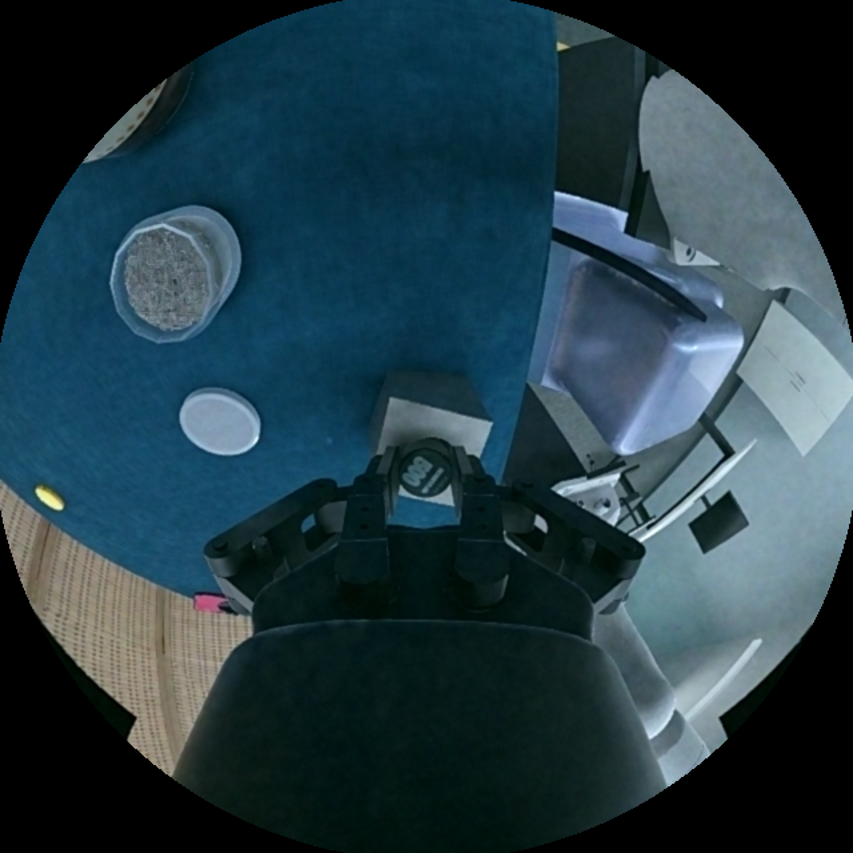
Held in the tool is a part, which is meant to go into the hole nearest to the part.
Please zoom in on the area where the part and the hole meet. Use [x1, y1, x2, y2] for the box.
[370, 390, 510, 530]
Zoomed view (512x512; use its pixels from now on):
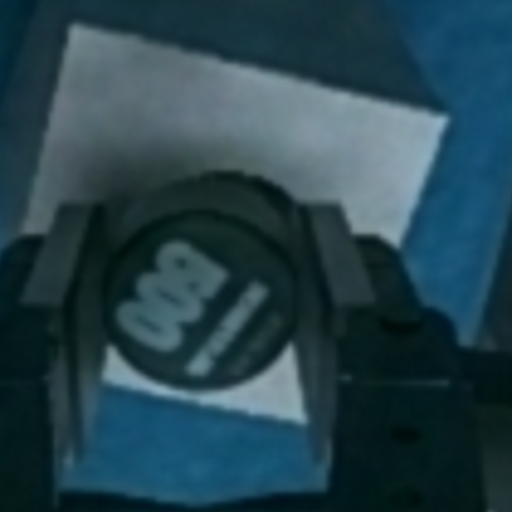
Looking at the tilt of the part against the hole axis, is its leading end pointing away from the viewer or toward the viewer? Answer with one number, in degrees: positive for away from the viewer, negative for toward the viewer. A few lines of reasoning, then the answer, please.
Leading end at (201, 264)
10 mm back along its center line: (200, 292)
If it were straight, that would be at (202, 299)
The difference has a component of 6.7 px toward the viewer
At about 6.0 px/mm, that's 6.7 / 6.0 = 1.1 mm
Its rear end leans asin(1.1 / 10) = 6° that way, so its leading end points away from the viewer
Answer: +6
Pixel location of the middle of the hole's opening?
(222, 257)
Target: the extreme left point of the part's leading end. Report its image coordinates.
(108, 270)
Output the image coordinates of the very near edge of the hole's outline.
(217, 171)
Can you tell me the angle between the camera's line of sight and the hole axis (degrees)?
29
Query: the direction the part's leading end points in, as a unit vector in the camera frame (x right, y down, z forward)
[0.00, -0.28, 0.96]
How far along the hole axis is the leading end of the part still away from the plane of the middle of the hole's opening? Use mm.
2.7 mm
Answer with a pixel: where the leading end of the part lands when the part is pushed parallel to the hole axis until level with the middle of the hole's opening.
(200, 256)
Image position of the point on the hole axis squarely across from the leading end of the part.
(223, 266)
